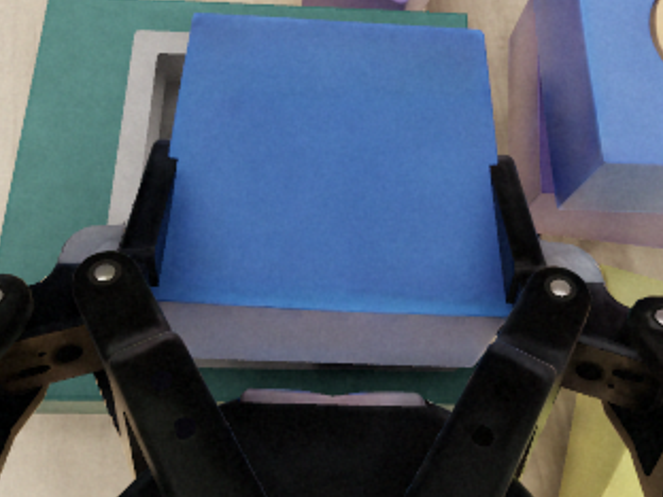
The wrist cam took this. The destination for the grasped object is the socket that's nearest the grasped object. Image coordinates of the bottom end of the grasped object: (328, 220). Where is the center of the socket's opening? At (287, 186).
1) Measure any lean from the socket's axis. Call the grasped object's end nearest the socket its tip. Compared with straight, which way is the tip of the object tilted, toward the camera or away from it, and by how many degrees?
Toward the camera, 9.5°
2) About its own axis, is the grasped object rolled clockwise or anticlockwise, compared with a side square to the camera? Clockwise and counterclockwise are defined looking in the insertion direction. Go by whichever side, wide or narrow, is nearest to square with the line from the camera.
Anticlockwise
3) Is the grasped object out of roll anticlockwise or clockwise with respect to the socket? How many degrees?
Clockwise, 1.0°
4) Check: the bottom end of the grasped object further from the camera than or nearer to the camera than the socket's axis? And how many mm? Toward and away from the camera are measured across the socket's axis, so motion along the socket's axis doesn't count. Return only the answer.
Nearer, 10.9 mm
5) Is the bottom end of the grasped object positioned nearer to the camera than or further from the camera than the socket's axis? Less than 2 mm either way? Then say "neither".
Nearer
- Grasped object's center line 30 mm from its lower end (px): (334, 161)
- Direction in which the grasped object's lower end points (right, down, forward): [-0.08, 0.57, 0.82]
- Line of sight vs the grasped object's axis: 27.1°
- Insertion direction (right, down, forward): [-0.08, 0.43, 0.90]
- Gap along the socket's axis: 6.6 mm
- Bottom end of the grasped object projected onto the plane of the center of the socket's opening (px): (327, 227)
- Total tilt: 9.5°
